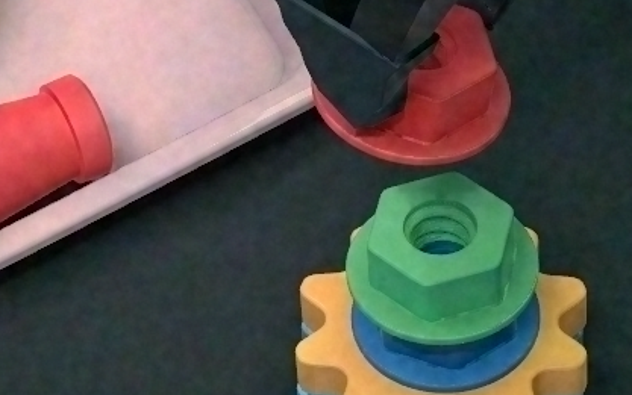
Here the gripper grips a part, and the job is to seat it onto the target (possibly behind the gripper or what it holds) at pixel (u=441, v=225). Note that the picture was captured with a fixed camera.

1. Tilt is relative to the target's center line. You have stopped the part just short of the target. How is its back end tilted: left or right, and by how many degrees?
Right, 10°
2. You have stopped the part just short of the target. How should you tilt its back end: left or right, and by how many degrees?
Left, 10°
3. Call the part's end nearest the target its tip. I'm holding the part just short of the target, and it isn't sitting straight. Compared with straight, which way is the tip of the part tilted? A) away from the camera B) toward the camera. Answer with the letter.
B
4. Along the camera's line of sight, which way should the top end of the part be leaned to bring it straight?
Toward the camera
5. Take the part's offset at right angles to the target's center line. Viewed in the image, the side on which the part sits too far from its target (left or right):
Left
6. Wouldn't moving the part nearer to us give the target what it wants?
Yes
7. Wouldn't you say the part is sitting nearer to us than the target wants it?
No
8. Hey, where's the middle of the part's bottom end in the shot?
(409, 94)
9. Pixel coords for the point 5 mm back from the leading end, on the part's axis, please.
(413, 74)
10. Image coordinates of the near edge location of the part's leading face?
(412, 167)
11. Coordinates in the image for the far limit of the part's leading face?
(406, 25)
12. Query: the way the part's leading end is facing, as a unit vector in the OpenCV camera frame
[-0.08, 0.71, 0.70]
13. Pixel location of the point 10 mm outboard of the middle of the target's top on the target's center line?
(440, 187)
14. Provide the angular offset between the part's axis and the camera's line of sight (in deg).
46
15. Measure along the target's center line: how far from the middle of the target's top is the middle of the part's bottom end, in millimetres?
26.3 mm
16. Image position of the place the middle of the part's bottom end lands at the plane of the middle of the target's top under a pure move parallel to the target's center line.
(413, 195)
